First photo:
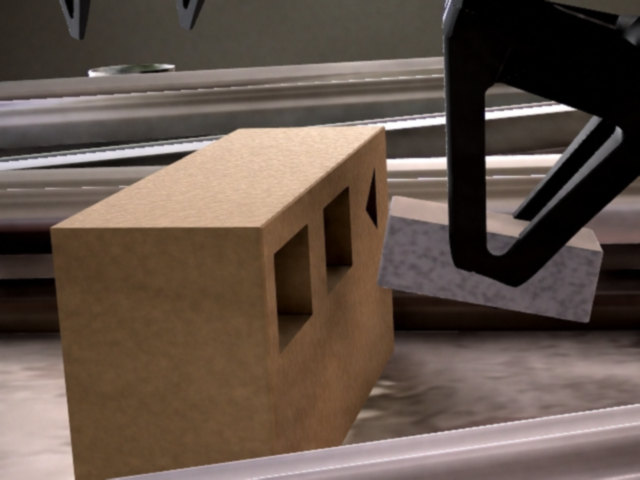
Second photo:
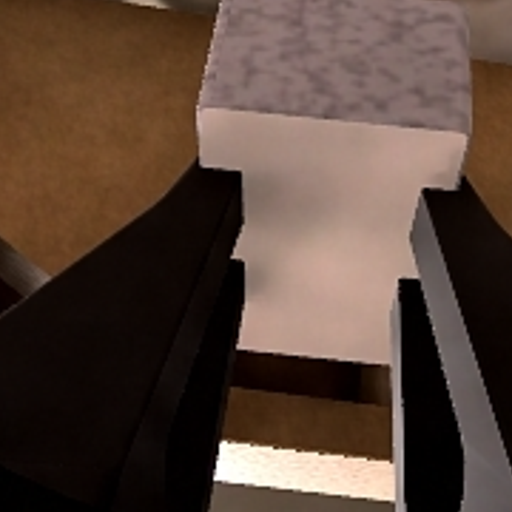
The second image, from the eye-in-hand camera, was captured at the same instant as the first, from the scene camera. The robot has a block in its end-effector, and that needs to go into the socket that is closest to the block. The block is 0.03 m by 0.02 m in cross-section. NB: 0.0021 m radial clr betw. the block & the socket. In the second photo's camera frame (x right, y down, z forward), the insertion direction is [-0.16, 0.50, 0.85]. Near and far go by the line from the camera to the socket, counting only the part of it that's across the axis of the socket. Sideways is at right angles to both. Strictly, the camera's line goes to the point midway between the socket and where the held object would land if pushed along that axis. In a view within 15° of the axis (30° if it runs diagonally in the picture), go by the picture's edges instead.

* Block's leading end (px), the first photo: [384, 239]
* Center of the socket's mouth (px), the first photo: [338, 238]
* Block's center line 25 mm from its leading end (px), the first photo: [473, 254]
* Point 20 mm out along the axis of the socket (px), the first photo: [408, 238]
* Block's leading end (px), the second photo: [315, 298]
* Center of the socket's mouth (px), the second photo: [302, 321]
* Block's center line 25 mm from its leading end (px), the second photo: [324, 211]
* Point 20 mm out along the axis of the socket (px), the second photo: [322, 287]
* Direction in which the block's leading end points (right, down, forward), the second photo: [-0.05, 0.68, 0.73]
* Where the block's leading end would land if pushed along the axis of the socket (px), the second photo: [303, 320]
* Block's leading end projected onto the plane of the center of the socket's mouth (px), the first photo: [338, 239]

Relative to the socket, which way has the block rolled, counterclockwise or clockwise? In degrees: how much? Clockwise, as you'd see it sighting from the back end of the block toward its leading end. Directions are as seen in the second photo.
1° clockwise

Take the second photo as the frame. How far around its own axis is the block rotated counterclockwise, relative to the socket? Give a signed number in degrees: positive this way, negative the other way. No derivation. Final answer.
-1

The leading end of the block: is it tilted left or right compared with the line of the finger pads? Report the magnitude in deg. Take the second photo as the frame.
0°

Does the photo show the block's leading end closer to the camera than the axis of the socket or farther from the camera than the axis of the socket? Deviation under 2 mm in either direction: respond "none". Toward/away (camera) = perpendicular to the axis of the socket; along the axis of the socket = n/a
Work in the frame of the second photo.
none

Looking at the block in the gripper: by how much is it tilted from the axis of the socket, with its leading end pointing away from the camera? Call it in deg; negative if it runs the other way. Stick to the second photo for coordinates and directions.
-8

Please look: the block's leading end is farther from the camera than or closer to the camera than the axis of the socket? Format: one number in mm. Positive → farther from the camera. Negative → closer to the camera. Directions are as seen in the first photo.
0.0

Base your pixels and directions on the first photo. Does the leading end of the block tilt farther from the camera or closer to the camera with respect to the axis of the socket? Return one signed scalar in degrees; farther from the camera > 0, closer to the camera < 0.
-10

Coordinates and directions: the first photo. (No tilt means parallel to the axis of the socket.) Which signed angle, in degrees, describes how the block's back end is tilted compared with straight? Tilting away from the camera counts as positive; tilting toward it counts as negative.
+10°
